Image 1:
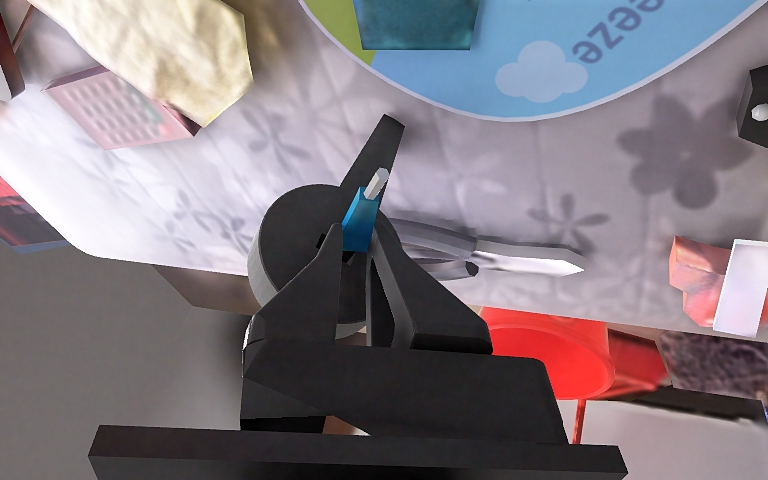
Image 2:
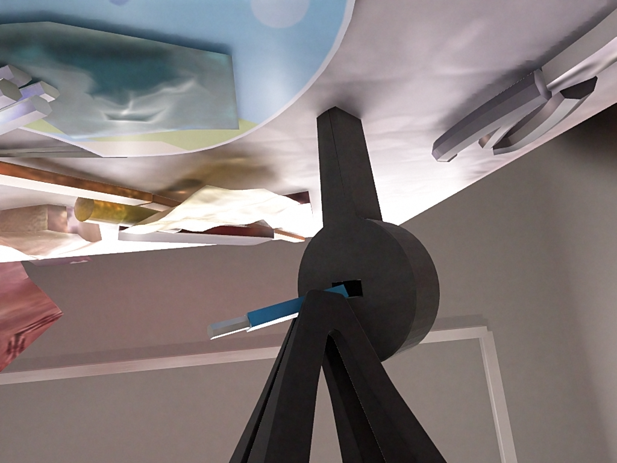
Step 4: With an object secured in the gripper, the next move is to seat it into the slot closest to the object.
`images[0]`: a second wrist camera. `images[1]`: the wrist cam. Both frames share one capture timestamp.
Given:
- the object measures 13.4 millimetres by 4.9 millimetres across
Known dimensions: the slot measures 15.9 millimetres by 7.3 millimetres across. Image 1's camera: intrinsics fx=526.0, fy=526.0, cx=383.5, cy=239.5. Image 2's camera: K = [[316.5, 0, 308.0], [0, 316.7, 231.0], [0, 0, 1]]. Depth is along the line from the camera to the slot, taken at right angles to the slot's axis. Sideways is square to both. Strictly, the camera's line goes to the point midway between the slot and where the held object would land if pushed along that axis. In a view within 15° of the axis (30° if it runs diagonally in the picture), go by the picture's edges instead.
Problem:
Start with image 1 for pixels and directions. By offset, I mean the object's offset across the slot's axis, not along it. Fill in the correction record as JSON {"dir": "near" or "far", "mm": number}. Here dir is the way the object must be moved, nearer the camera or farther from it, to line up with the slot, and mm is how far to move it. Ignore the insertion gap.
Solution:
{"dir": "far", "mm": 1.0}
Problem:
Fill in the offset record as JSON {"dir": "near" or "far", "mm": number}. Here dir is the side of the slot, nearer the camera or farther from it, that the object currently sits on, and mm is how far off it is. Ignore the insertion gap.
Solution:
{"dir": "near", "mm": 1.0}
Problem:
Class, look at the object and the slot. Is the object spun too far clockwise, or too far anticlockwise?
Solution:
anticlockwise
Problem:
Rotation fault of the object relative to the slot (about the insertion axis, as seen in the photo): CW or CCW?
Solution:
CCW
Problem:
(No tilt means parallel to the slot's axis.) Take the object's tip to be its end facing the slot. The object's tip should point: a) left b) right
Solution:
a
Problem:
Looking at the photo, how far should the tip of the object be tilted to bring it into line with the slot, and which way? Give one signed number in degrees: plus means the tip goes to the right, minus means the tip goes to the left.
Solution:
-8.4°
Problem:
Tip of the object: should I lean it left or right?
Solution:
Left.
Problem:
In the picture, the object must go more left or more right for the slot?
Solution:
More left
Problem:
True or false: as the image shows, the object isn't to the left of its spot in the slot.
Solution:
True
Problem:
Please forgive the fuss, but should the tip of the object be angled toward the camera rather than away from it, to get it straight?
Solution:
Yes
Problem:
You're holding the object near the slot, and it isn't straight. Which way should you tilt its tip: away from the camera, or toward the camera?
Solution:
toward
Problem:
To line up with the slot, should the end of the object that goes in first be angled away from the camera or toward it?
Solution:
toward
